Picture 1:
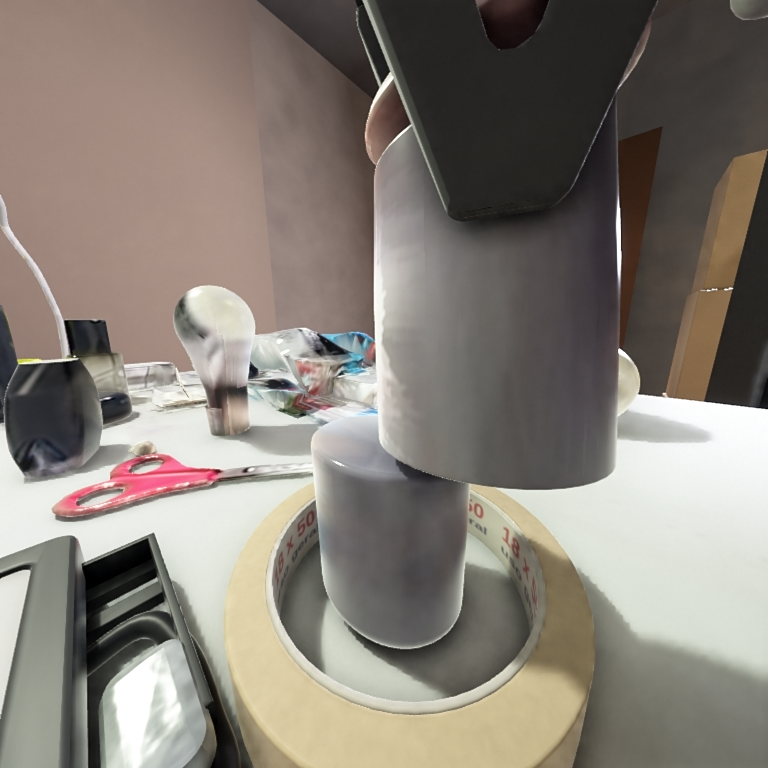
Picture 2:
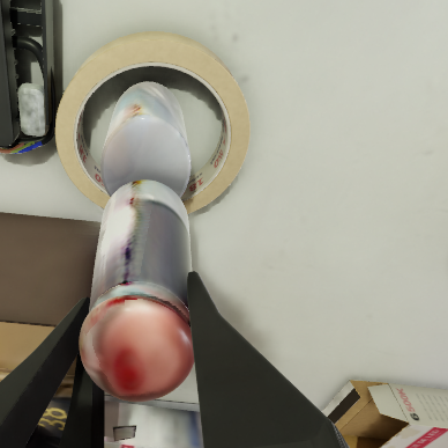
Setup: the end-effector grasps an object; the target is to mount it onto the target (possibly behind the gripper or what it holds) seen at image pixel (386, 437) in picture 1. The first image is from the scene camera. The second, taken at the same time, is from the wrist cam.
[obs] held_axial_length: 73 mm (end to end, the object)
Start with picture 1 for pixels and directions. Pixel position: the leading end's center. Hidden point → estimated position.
[477, 439]
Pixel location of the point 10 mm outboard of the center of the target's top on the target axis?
[386, 404]
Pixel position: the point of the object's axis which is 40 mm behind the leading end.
[477, 258]
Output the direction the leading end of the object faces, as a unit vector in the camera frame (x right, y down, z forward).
[0.07, 0.98, 0.18]
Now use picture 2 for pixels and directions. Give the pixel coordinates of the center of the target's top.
[145, 171]
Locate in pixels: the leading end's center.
[144, 227]
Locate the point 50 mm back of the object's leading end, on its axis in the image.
[141, 311]
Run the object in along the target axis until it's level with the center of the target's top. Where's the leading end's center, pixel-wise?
[145, 220]
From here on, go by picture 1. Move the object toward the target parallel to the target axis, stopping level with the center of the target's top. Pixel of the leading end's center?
[476, 462]
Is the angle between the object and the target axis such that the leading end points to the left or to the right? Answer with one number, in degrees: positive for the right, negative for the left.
4
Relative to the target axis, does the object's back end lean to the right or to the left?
left
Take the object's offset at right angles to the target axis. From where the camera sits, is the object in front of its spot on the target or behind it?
in front
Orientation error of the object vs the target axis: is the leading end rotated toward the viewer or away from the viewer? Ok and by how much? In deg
toward, 2 degrees
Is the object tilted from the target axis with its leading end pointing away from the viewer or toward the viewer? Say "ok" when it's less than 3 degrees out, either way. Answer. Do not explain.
ok
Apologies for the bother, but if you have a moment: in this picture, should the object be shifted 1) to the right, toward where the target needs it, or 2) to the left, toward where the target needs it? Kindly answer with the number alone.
2
